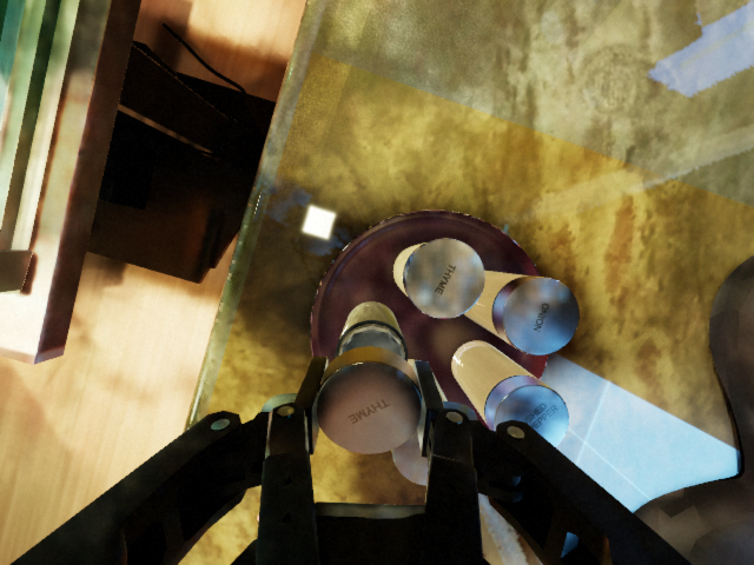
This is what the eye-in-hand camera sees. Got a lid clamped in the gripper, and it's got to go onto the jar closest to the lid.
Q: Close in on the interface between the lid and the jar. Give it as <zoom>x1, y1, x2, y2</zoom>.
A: <zoom>270, 300, 460, 490</zoom>
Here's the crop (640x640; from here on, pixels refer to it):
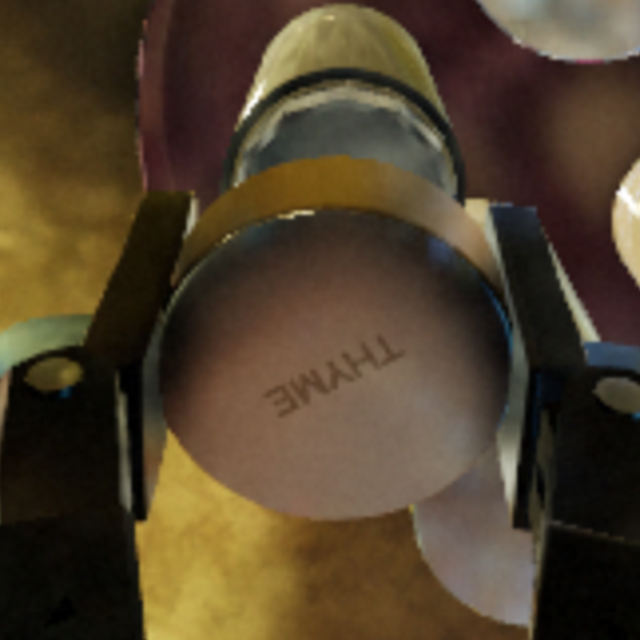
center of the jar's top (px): (344, 211)
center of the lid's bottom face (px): (336, 307)
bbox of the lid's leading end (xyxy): [170, 154, 504, 448]
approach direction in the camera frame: [-0.02, -0.08, 1.00]
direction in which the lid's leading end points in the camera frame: [0.01, -0.24, 0.97]
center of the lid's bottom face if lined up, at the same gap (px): (344, 307)
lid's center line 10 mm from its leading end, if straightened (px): (336, 344)
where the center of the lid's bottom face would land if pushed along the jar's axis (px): (338, 211)
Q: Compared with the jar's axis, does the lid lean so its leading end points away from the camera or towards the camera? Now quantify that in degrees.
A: 9 degrees towards
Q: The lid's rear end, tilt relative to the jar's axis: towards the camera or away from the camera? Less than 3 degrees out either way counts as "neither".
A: away
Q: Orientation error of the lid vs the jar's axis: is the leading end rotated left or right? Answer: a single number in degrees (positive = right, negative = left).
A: 1
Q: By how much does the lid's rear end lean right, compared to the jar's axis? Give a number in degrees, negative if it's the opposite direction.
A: -1
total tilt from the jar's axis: 9 degrees
